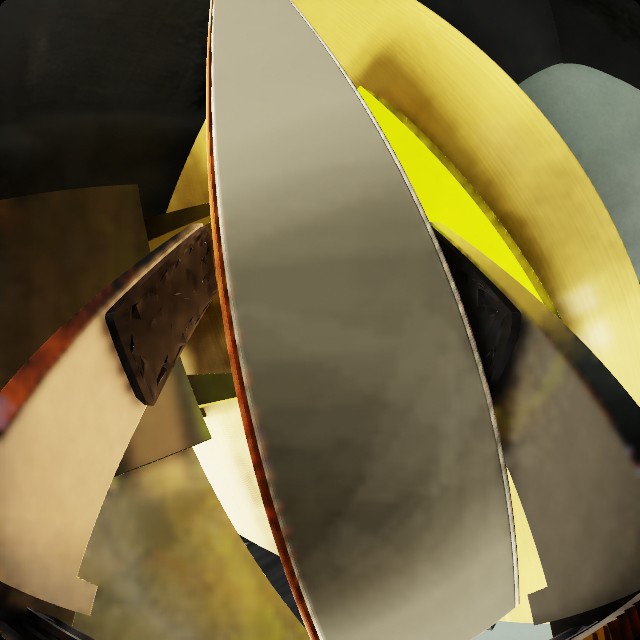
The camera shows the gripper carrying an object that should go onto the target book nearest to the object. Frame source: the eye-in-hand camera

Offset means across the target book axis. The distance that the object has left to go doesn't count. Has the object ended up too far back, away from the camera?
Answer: No
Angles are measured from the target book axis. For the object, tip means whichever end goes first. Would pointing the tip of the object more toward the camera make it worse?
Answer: Yes
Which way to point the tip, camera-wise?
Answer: Away from the camera.
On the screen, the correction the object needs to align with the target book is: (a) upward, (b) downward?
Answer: (b) downward
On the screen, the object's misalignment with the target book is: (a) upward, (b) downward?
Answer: (a) upward
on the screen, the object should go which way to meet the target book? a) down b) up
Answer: a
